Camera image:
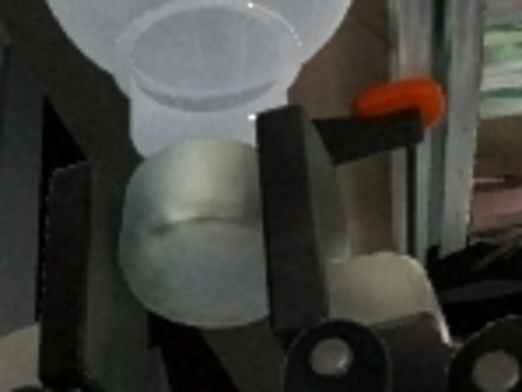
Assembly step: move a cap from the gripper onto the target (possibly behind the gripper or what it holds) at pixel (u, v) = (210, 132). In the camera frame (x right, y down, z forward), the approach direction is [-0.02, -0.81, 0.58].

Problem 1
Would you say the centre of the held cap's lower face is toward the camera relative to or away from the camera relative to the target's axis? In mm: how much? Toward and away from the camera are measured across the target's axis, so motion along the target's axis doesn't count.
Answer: away, 5.7 mm
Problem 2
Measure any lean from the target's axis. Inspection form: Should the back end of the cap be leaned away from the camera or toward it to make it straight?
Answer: The back end should be leaned 13° away from the camera.
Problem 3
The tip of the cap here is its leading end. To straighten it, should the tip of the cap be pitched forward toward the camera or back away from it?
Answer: The tip should be pitched forward toward the camera.
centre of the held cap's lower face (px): x=214, y=204
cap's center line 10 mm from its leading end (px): x=213, y=254
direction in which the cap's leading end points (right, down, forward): [0.06, -0.67, 0.74]
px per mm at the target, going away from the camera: 3.8
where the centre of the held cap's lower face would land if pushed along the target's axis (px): x=212, y=153
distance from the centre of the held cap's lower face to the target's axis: 5.7 mm
